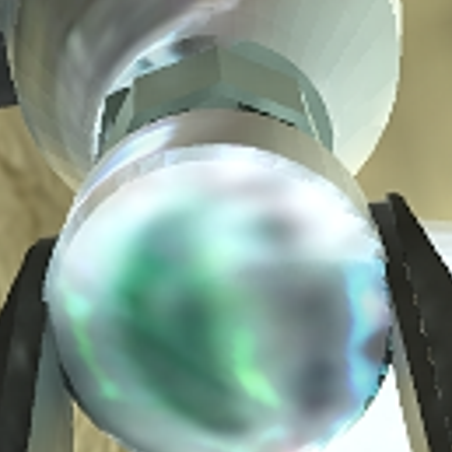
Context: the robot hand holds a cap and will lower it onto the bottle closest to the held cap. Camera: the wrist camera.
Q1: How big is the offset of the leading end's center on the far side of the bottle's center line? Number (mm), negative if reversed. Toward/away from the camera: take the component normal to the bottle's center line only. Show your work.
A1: Leading end at [221, 262], bottle at [218, 193]
Gap along the axis ≈ 16.0 mm
Pushed straight on, it lands at [213, 190]
Its miss has a component of 4.5 px nearer to the camera
Scale that way ≈ 8.51 px/mm
Offset = 4.5 / 8.51 = 0.5 mm
=> -0.5

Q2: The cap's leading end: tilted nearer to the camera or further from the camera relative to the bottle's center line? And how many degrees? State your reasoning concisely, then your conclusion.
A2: Leading end at [221, 262]
10 mm back along its center line: [221, 303]
If it were straight, that would be at [227, 317]
The difference has a component of 14.2 px nearer to the camera
At about 9.91 px/mm, that's 14.2 / 9.91 = 1.4 mm
Its back end leans asin(1.4 / 10) = 8° that way, so its leading end points further from the camera
=> further, 8°

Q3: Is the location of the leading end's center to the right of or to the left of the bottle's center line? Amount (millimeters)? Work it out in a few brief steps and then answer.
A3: Leading end at [221, 262], bottle at [218, 193]
Gap along the axis ≈ 16.0 mm
Pushed straight on, it lands at [213, 190]
Its miss has a component of 4.6 px to the left
Scale that way ≈ 9.44 px/mm
Offset = 4.6 / 9.44 = 0.5 mm
=> left, 0.5 mm

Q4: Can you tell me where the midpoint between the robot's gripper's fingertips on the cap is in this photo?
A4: [216, 234]

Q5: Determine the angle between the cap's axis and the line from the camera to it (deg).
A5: 21°
